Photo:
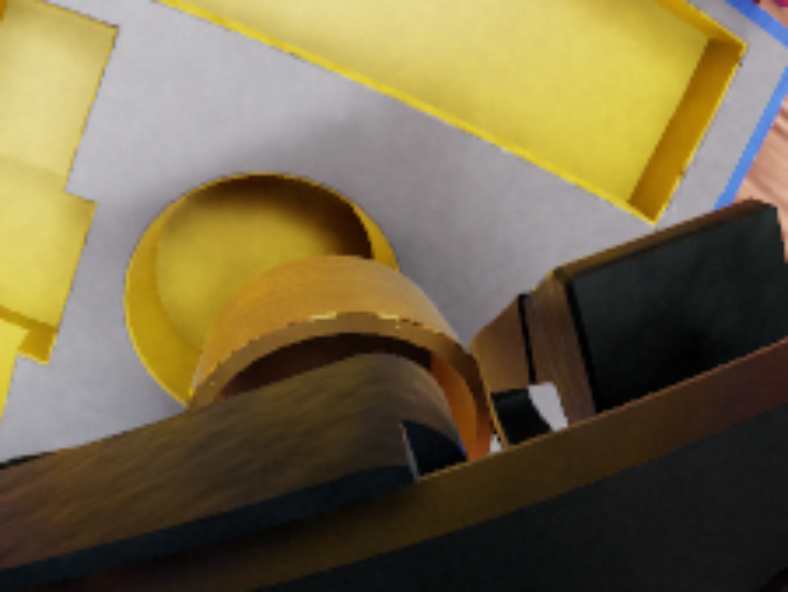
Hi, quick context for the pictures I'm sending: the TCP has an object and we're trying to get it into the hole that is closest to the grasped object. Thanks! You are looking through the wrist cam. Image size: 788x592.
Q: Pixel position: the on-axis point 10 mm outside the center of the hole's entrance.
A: x=263, y=332
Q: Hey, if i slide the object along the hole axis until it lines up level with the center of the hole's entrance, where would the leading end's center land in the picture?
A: x=323, y=346
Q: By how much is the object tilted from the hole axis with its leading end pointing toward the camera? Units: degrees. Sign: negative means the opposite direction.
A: 9
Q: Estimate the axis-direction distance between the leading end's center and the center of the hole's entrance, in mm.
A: 6.2 mm
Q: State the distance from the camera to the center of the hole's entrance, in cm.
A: 15.6 cm
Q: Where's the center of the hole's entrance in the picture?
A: x=264, y=311
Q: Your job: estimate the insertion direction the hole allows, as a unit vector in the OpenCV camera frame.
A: [-0.06, -0.41, 0.91]
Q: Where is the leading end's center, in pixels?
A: x=324, y=359
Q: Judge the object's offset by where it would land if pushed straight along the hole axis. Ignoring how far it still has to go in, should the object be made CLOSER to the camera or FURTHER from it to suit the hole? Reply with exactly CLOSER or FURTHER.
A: CLOSER
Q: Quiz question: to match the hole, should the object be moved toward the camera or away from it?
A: Toward it
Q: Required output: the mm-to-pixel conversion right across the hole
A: 4.8
